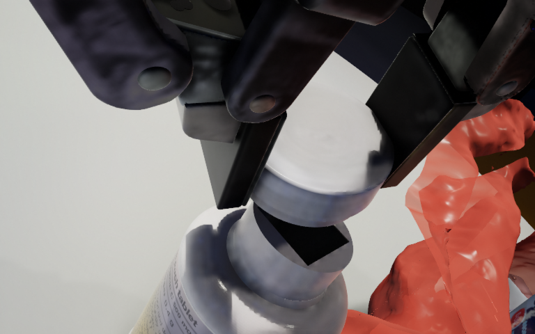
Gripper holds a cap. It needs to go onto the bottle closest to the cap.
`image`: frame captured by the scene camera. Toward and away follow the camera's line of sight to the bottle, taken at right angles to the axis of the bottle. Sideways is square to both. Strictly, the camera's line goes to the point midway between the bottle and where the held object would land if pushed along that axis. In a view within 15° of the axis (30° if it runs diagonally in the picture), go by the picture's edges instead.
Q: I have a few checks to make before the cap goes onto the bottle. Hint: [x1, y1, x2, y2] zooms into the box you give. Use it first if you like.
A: [190, 84, 440, 334]
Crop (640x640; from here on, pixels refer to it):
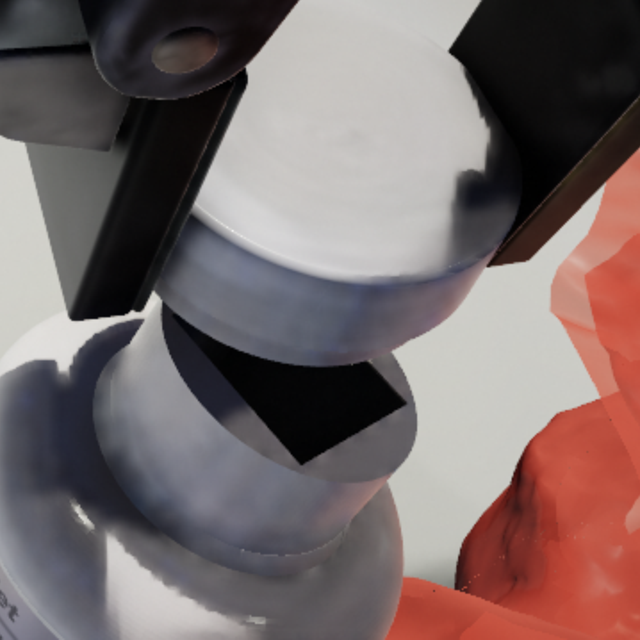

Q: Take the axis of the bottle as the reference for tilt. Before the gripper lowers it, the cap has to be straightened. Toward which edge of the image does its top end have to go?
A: Right

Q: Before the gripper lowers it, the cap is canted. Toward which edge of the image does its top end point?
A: Left
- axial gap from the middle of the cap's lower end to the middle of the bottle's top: 12 mm

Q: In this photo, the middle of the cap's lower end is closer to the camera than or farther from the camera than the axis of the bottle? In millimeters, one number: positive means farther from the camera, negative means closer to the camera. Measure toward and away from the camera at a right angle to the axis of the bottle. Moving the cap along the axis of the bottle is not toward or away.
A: 2

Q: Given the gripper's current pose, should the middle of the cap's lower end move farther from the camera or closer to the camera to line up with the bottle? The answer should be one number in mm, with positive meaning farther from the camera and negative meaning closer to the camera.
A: -2

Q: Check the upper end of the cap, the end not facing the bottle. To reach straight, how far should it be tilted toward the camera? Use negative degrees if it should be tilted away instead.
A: -15.4°
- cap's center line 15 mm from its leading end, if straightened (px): (359, 115)
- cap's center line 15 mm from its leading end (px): (328, 122)
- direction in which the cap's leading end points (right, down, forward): [-0.22, 0.65, 0.73]
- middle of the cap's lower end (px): (284, 222)
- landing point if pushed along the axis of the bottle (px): (230, 300)
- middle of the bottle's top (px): (292, 360)
